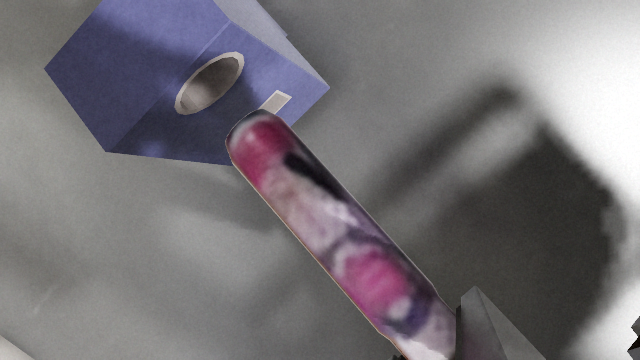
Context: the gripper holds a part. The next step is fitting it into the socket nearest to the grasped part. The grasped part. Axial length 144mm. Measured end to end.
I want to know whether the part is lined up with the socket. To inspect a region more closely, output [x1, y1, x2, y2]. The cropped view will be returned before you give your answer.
[130, 0, 490, 360]
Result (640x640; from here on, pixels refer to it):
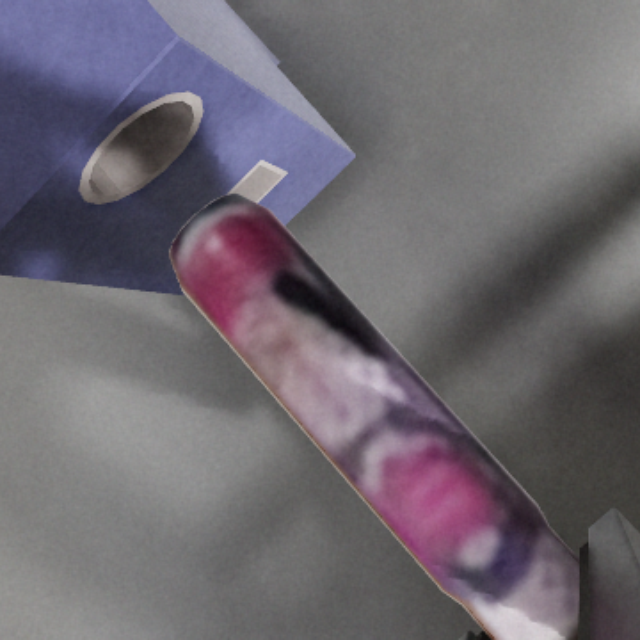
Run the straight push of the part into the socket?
Yes. It's lined up and straight, so slide it straight in.
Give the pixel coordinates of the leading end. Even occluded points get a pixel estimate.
[204, 226]
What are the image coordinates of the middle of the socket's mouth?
[142, 149]
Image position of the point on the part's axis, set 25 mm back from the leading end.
[321, 358]
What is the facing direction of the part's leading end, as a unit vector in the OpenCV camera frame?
[-0.65, -0.73, 0.21]
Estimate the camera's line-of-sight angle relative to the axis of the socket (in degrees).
63
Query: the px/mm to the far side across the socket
3.3
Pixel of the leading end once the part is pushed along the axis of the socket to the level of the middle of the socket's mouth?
[142, 150]
